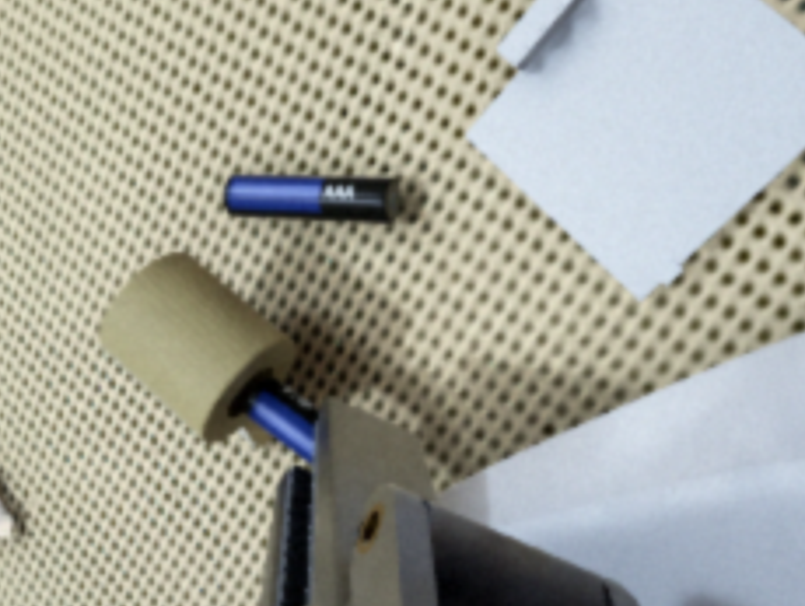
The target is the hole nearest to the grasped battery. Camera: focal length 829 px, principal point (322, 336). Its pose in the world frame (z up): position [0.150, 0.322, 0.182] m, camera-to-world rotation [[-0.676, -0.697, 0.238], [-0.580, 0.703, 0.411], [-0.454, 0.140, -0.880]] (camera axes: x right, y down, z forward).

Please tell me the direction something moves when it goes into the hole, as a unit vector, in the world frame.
[0.99, 0.12, 0.00]
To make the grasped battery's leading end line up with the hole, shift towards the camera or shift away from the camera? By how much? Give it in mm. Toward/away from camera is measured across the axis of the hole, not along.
Hard to tell from this view: somewhere between 3 mm towards and 8 mm away. I'd look again from closer, or from another side.
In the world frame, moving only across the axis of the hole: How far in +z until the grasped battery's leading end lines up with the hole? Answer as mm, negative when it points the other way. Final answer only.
0
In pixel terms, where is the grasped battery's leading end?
(258, 394)
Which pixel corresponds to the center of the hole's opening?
(250, 392)
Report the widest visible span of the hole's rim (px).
66
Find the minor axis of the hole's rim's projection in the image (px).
20
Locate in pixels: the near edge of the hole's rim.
(243, 385)
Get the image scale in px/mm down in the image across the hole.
4.6
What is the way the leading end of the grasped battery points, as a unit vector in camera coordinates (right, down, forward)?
[-0.78, -0.54, 0.32]
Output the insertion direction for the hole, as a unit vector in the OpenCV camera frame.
[-0.74, -0.61, 0.29]
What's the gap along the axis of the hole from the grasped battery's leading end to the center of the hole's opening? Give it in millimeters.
2 mm
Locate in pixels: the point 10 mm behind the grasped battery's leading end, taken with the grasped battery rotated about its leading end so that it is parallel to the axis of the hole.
(291, 424)
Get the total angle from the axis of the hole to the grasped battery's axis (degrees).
5
